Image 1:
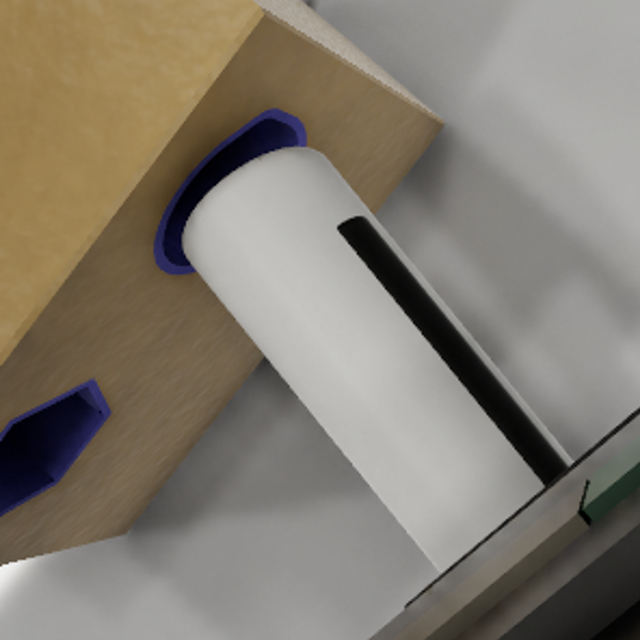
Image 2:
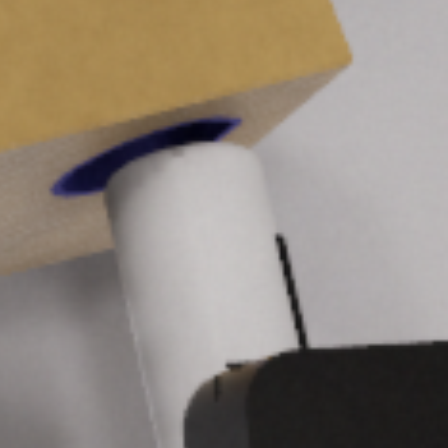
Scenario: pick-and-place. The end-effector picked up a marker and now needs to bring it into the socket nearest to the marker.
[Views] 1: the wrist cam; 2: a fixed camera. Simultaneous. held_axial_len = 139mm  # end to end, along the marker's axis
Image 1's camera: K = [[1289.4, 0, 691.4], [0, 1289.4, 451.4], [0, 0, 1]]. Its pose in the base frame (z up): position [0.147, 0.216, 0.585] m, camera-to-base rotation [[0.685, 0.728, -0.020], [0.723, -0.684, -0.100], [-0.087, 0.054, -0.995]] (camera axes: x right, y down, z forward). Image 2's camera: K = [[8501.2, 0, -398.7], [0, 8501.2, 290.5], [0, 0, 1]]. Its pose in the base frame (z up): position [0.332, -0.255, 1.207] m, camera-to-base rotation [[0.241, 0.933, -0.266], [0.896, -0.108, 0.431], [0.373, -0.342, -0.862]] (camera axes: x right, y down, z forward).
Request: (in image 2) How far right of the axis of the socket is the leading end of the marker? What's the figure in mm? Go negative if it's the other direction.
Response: +2.8
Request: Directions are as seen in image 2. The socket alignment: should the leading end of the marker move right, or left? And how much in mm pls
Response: left, 2.8 mm
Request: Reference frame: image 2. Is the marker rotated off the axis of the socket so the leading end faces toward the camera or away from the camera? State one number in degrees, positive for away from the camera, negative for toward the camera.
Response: +6
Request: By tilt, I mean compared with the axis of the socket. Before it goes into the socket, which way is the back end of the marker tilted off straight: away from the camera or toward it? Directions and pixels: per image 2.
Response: The back end is tilted 6° toward the camera.
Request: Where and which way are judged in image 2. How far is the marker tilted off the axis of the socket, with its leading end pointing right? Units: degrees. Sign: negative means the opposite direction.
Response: +8
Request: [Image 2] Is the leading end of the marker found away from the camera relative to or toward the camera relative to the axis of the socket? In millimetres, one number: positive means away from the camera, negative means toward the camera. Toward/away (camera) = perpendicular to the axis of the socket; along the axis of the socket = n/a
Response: -2.2
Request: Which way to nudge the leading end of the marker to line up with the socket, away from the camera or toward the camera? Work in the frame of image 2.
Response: away
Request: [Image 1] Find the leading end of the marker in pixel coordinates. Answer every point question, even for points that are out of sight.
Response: x=248, y=196
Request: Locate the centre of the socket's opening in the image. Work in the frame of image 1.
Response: x=234, y=192
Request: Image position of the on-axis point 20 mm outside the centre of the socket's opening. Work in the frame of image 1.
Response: x=381, y=318
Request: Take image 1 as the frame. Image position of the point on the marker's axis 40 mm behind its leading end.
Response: x=499, y=506
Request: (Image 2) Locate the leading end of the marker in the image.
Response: x=179, y=166
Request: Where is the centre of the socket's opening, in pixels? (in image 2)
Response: x=146, y=155
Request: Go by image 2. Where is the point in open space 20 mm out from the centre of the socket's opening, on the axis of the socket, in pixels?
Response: x=213, y=328
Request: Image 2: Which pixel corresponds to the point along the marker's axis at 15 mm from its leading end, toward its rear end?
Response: x=208, y=298
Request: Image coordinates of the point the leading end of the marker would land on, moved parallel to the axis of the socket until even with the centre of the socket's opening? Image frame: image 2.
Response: x=169, y=142
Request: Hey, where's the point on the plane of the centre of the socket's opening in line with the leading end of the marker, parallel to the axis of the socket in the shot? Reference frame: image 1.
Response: x=227, y=178
